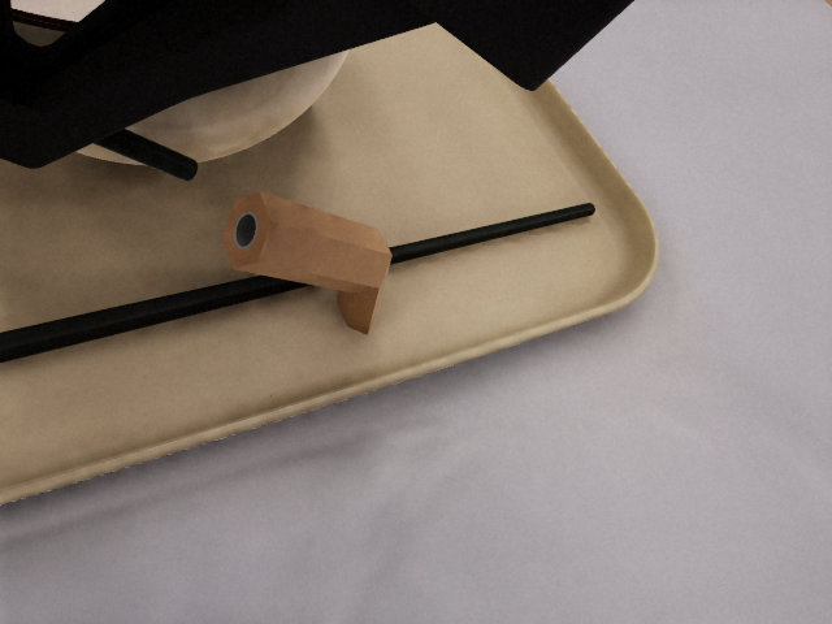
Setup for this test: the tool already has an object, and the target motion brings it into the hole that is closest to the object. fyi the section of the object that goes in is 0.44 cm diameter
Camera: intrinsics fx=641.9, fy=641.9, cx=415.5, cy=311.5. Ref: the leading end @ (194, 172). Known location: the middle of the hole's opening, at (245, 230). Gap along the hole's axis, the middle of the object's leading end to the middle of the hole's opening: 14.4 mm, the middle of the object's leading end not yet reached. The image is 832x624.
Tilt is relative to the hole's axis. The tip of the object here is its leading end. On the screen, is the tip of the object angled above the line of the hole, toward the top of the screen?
No
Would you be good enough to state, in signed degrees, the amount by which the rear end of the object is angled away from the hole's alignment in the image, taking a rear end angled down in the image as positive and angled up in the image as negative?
-6.0°
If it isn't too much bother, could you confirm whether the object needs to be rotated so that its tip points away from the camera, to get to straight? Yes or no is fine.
Yes
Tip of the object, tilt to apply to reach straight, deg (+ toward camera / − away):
-10.0°
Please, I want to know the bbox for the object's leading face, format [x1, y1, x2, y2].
[189, 161, 200, 183]
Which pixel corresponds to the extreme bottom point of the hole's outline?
(241, 246)
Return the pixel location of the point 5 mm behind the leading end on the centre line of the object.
(168, 161)
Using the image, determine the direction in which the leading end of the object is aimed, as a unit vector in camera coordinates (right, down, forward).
[0.72, 0.26, 0.65]
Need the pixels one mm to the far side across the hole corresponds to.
2.8
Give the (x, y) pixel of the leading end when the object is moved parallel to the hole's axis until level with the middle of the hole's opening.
(258, 192)
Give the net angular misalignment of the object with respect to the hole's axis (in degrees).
11.6 deg
